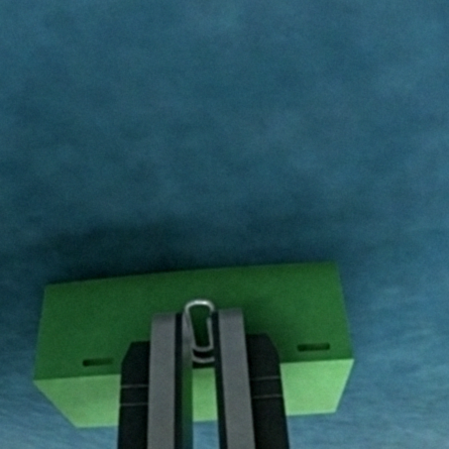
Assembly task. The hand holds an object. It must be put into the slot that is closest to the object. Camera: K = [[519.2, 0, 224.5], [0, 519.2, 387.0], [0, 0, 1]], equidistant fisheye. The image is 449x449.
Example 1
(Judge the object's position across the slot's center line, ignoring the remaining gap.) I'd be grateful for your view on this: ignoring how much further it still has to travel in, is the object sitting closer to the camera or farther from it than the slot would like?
closer

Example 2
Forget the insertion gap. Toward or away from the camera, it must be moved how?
Away from the camera
